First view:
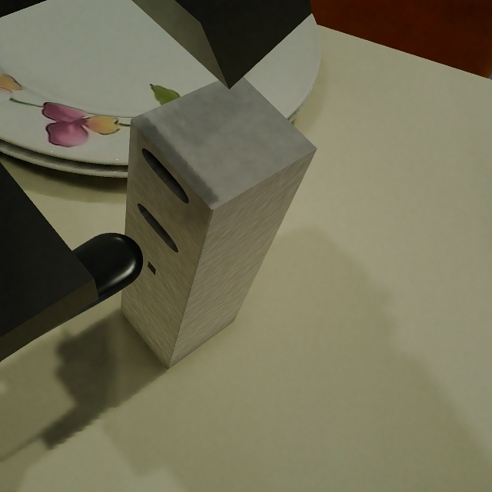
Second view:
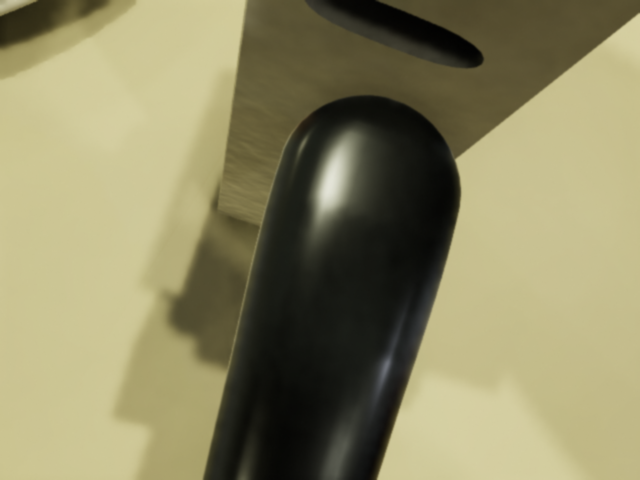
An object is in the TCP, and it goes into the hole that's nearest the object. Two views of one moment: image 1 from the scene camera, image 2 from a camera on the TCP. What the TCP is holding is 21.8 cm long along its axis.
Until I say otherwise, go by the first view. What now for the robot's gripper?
Tilt the object's tail end 3.5 degrees up in the image and 4.0 degrees towards the camera, pivoting on its leading end. Move the object 1.2 mm up in the image and 1.6 mm away from the camera. Then guide it straight in.
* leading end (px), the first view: (136, 243)
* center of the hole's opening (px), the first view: (157, 227)
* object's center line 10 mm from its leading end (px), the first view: (112, 259)
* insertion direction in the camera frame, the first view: [0.73, -0.48, 0.48]
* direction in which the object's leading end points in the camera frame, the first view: [0.73, -0.54, 0.41]
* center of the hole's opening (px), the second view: (395, 29)
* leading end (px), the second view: (393, 100)
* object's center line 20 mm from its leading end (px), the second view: (351, 266)
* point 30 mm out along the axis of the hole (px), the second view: (333, 259)
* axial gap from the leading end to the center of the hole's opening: 9.9 mm
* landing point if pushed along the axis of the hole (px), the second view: (411, 30)
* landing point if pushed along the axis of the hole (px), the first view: (160, 229)
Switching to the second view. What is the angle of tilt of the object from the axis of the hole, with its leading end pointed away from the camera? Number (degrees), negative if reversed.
-5.3
